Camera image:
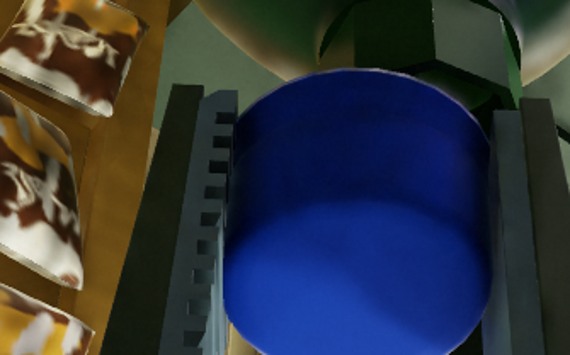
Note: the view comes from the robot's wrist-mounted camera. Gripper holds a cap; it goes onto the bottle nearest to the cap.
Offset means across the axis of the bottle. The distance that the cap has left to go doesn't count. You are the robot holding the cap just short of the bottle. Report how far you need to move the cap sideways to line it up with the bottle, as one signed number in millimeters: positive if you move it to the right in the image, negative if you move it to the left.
+7.9 mm

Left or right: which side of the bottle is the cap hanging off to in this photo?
left

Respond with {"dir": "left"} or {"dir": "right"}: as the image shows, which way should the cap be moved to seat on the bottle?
{"dir": "right"}

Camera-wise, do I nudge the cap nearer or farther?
farther
